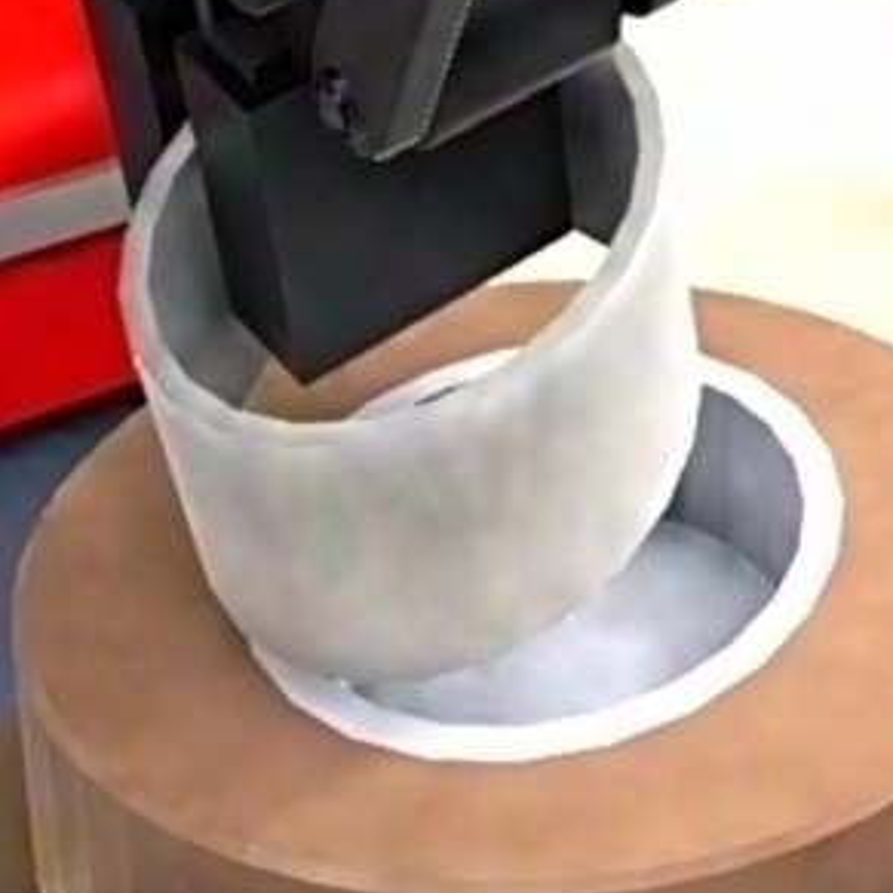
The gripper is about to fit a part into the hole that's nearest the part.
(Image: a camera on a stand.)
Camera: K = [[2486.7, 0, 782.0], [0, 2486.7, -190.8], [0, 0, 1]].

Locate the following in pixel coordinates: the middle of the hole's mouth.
(547, 522)
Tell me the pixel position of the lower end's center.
(452, 423)
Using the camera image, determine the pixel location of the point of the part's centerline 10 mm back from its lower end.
(423, 296)
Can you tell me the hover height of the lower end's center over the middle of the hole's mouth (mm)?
5.1
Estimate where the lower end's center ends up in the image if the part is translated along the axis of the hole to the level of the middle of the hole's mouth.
(455, 502)
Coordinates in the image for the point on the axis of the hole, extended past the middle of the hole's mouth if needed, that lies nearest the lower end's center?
(545, 442)
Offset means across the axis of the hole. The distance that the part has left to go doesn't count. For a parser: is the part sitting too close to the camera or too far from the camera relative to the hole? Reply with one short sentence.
It is too far from the camera.
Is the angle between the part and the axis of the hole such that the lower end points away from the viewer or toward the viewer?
Away
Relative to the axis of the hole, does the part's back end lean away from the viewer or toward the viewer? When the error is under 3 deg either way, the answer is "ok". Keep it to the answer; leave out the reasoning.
Toward
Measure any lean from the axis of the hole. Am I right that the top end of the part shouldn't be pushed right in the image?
No
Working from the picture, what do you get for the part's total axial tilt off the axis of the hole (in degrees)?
18
